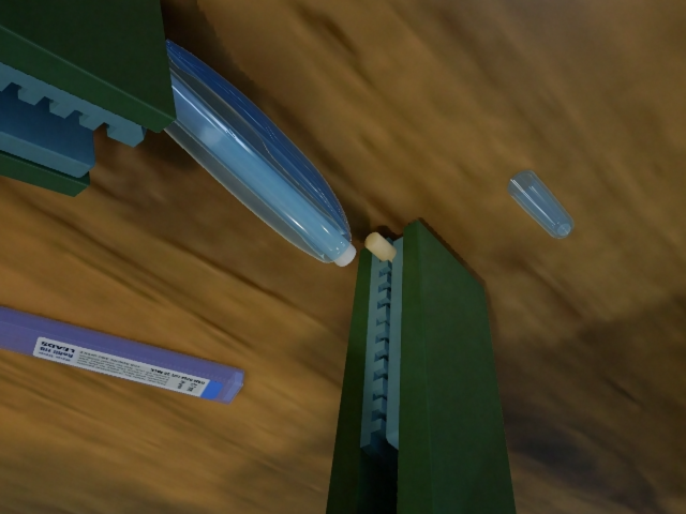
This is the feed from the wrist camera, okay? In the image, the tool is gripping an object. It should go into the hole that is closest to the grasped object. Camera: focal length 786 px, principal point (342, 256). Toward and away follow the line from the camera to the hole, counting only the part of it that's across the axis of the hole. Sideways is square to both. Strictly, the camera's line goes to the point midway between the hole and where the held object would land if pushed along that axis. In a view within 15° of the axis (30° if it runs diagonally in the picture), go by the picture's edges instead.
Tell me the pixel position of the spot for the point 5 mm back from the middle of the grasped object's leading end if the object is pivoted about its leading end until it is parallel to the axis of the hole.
(387, 254)
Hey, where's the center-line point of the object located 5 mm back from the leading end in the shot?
(387, 253)
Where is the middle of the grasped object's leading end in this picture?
(370, 239)
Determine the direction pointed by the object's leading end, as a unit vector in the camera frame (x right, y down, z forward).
[-0.64, -0.52, -0.57]
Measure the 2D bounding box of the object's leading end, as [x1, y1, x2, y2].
[363, 231, 378, 247]
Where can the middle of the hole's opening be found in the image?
(347, 257)
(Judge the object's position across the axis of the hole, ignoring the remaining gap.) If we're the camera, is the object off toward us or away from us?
away from us
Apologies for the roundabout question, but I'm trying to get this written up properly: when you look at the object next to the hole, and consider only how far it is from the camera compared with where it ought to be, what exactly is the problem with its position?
It's too far from the camera
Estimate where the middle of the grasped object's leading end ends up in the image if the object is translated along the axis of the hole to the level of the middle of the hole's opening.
(351, 220)
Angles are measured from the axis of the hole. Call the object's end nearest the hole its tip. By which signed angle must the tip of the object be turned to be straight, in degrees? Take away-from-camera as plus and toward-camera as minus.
+5°
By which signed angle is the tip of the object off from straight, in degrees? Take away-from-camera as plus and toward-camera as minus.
-5°
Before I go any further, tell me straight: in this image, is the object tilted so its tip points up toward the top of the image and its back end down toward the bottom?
No
